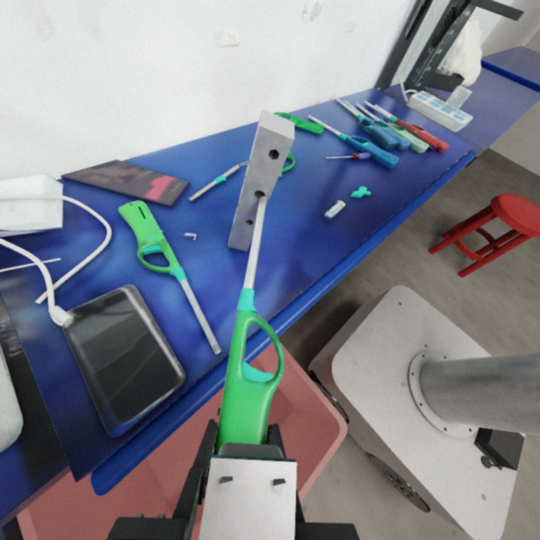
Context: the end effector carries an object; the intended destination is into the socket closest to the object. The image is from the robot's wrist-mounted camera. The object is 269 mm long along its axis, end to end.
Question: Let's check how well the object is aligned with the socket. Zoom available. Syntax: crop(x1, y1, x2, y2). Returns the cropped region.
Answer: crop(210, 160, 310, 260)
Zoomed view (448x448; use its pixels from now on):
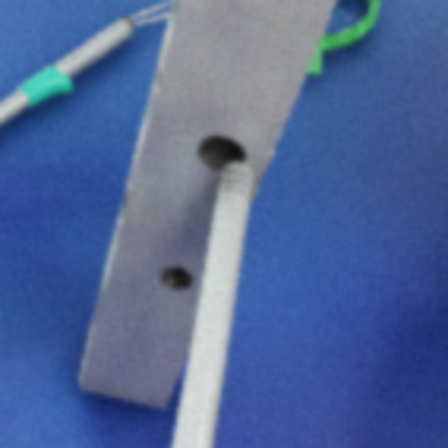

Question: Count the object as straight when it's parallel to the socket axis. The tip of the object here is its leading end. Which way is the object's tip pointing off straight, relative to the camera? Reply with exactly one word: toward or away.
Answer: toward

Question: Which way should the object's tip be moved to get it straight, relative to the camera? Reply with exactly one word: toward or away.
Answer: away

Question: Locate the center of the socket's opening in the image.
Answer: (221, 153)

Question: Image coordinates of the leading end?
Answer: (238, 169)

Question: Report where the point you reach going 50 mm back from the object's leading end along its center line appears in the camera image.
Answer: (216, 338)

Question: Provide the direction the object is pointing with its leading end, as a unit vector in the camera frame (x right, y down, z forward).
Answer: [0.09, -0.91, 0.42]

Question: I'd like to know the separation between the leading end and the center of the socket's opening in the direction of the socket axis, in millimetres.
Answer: 3.0 mm

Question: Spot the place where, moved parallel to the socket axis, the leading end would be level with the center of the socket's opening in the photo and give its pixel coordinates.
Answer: (239, 161)

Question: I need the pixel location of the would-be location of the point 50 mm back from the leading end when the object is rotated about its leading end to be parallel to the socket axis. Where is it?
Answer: (220, 326)
